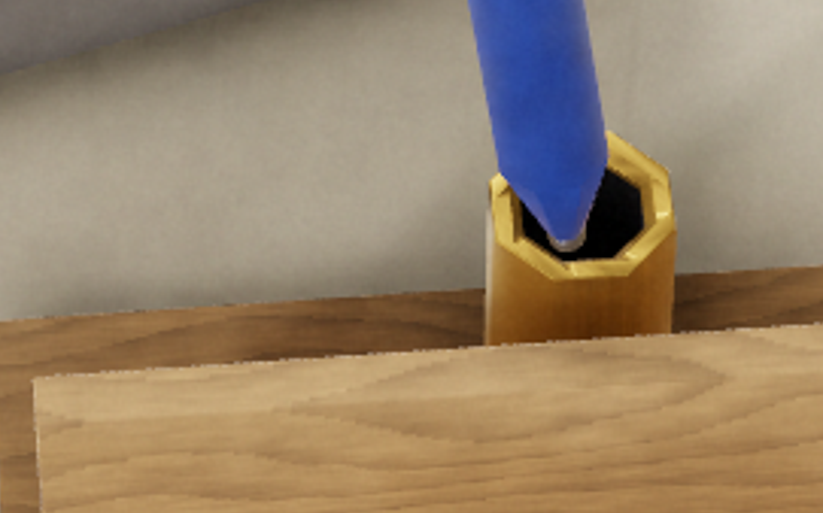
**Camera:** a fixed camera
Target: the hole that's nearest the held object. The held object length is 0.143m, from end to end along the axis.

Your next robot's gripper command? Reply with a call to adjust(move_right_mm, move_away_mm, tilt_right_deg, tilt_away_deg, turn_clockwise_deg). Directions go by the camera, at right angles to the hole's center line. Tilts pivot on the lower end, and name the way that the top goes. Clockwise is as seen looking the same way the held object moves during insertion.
adjust(1.2, 6.7, 7, 0, 0)
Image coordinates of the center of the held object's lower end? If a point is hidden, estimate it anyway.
(568, 244)
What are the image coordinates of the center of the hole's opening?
(582, 204)
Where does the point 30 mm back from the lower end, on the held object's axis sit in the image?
(534, 45)
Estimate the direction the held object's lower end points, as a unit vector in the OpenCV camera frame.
[0.12, 0.61, 0.78]
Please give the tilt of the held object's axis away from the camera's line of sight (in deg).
36.7 degrees
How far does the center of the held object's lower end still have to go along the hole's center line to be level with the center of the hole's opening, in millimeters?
3 mm
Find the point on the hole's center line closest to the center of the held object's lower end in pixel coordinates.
(583, 185)
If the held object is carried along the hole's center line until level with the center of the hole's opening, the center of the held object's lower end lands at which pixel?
(568, 262)
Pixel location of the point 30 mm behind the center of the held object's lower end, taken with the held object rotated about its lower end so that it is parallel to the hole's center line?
(574, 46)
